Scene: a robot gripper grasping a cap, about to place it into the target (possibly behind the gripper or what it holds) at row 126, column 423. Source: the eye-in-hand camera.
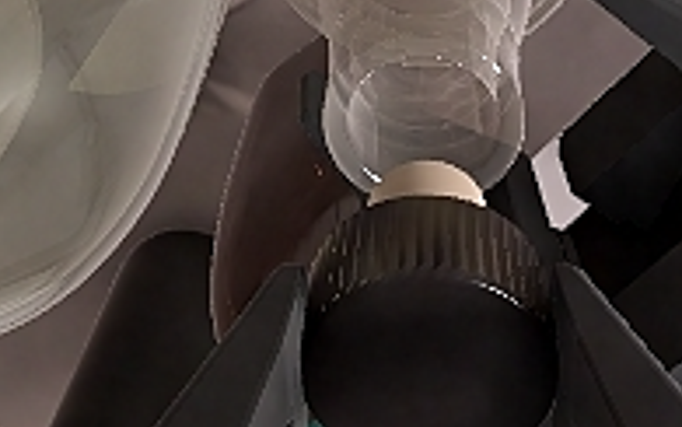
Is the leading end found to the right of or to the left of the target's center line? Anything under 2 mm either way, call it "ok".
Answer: ok
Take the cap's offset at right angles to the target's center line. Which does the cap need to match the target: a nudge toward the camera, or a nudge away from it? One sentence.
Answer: It needs a nudge toward the camera.
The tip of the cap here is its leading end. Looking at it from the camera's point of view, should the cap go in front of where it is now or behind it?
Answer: front
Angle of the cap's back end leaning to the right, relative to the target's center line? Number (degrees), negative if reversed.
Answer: 0
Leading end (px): [426, 204]
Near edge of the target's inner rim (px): [423, 57]
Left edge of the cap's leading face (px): [368, 203]
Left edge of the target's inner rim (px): [345, 125]
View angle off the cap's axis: 39°
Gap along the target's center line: 15 mm
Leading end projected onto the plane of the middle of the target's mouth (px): [426, 138]
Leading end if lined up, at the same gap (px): [422, 191]
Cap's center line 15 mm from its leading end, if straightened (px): [426, 289]
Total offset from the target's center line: 2 mm
